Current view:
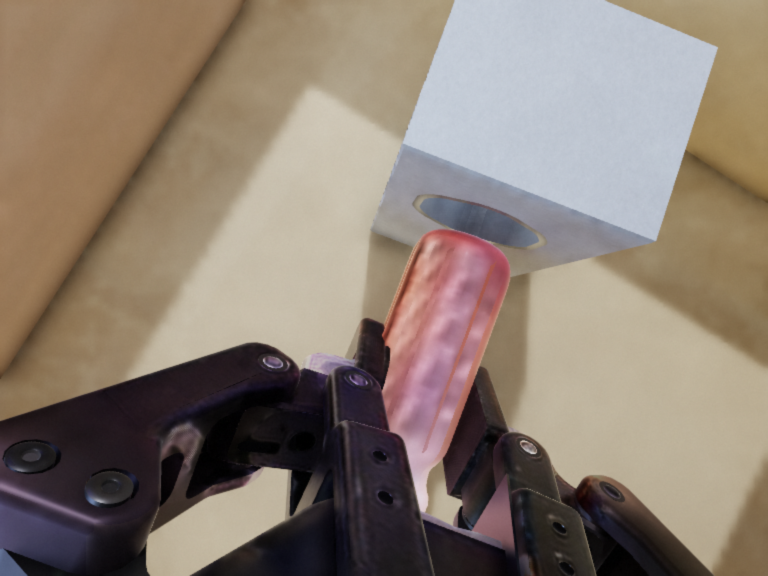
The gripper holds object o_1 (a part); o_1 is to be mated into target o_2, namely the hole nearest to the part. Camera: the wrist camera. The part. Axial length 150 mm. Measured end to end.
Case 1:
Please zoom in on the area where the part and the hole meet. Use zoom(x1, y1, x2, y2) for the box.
zoom(330, 140, 710, 520)
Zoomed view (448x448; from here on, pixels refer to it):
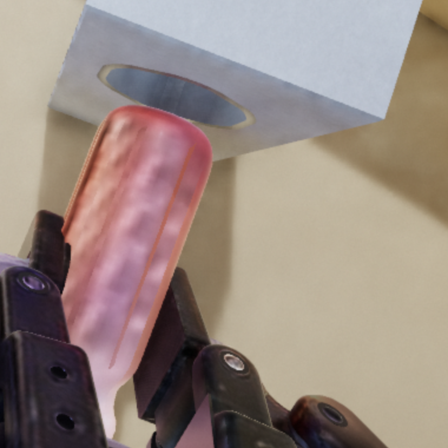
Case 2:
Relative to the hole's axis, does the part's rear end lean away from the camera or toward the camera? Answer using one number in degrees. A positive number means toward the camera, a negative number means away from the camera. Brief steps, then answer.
If it were straight, the part would be seen about 77° from end-on
It's seen about 78° from end-on
Its rear end leans 78 - 77 = 1° away from the camera, so its leading end points toward the camera
Answer: -1
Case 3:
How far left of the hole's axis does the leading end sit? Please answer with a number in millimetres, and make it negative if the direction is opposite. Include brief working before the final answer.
Leading end at [166, 115], hole at [173, 98]
Gap along the axis ≈ 3.4 mm
Pushed straight in, it lands at [170, 101]
Its miss has a component of 1.9 px left
Scale that way ≈ 4.23 px/mm
Offset = 1.9 / 4.23 = 0.4 mm
Answer: 0.4
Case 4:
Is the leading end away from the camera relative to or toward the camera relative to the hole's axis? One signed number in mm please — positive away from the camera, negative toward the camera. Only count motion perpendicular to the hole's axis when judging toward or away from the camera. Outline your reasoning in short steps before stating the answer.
Leading end at [166, 115], hole at [173, 98]
Gap along the axis ≈ 3.4 mm
Pushed straight in, it lands at [170, 101]
Its miss has a component of 4.0 px away from the camera
Scale that way ≈ 1.03 px/mm
Offset = 4.0 / 1.03 = 3.9 mm
Answer: 3.9
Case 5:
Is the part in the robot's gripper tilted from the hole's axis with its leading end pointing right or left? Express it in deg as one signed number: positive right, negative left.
1
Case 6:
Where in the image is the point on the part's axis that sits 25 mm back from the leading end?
[129, 212]
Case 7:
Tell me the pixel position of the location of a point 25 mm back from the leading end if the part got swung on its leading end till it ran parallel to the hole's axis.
[131, 213]
